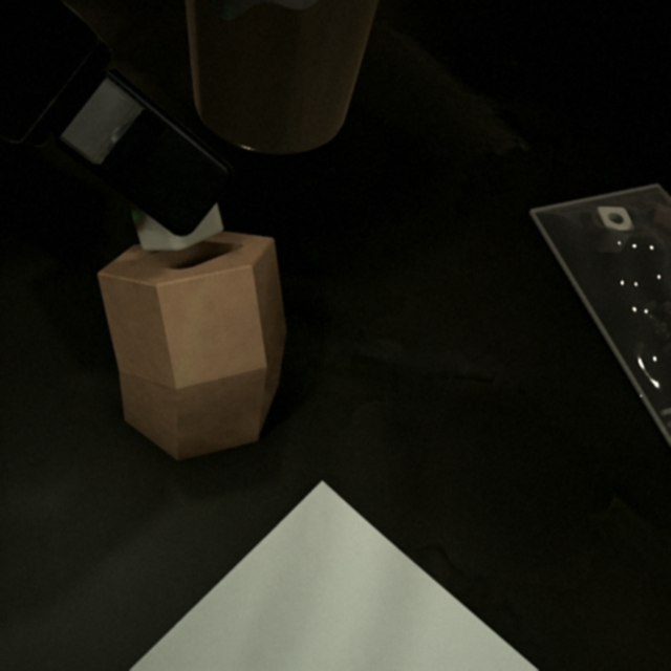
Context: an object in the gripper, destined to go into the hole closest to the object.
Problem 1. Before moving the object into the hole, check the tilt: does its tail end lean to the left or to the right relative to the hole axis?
Left
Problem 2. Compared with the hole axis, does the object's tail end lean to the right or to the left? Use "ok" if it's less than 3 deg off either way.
Left
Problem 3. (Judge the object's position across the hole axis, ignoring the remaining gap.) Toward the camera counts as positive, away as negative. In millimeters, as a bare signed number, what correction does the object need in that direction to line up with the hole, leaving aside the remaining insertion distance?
1.9
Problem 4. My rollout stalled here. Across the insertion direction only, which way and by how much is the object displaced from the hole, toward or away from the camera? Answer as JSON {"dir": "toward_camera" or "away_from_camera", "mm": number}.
{"dir": "away_from_camera", "mm": 1.9}
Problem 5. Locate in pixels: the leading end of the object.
x=183, y=241
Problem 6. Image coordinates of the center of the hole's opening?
x=188, y=254
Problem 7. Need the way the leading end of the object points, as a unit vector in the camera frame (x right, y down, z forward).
[0.19, 0.91, 0.38]
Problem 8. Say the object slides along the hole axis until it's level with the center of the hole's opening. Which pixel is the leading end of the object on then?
x=185, y=252
